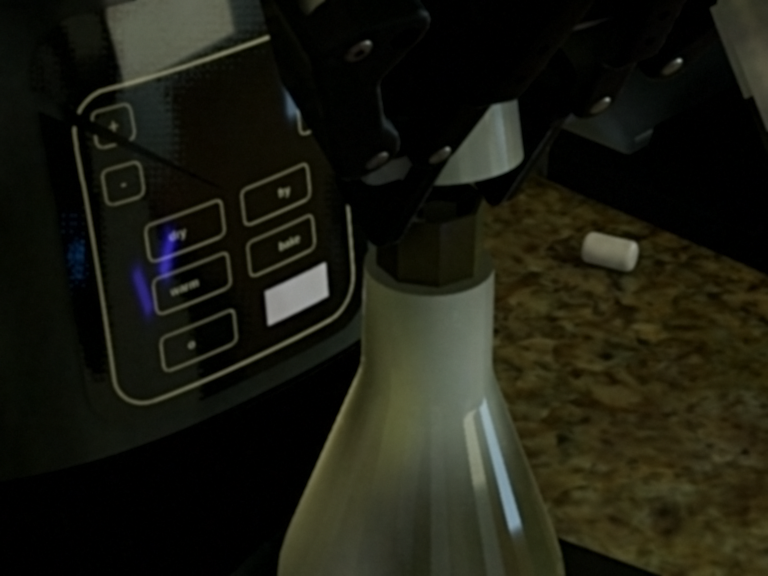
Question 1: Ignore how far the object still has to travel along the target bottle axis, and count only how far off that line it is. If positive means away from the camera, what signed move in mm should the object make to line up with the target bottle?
+5 mm

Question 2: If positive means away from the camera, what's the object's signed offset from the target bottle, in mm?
-5 mm

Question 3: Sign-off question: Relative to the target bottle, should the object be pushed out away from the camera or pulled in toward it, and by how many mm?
Out away from the camera, 5 mm

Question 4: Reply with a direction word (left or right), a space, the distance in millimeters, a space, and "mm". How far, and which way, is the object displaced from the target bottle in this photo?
right 5 mm

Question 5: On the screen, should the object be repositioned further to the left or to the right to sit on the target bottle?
It should be repositioned further to the left.

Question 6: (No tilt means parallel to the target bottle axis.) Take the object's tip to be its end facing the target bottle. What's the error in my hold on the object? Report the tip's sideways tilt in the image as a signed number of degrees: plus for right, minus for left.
8°

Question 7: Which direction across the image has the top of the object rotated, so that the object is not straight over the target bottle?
Left

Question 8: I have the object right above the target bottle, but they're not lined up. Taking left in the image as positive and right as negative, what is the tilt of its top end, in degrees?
8°

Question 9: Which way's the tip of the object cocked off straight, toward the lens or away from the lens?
Toward

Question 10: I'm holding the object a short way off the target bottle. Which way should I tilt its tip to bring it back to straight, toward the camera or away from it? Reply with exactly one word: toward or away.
away
